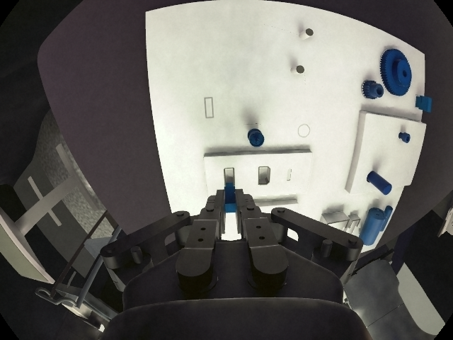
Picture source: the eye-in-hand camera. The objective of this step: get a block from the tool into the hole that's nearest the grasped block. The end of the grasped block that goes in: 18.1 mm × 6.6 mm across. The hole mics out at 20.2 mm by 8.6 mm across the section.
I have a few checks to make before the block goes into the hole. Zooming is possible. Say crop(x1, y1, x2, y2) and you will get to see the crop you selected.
crop(170, 130, 270, 230)
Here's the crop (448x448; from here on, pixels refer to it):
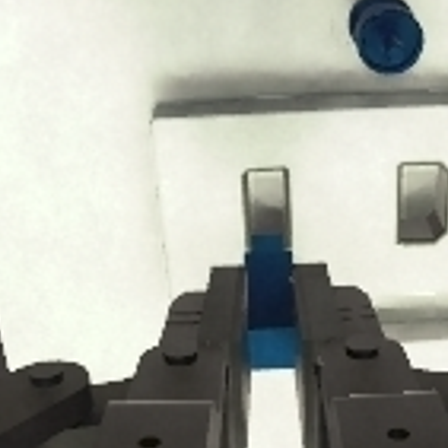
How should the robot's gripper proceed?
It's lined up and straight, so guide it straight in.
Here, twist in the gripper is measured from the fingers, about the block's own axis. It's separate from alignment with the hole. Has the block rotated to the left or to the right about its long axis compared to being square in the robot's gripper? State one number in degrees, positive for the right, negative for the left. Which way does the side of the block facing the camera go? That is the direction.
-3
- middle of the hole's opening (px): (267,211)
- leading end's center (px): (270,270)
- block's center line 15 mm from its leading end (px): (273,313)
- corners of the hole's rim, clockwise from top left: (247,172), (284,170), (287,247), (252,249)
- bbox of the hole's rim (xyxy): [247, 170, 287, 249]
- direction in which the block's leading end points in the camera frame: [-0.01, -0.45, 0.89]
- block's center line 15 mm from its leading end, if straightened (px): (272,311)
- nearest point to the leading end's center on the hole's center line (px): (270,270)
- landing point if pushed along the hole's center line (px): (267,210)
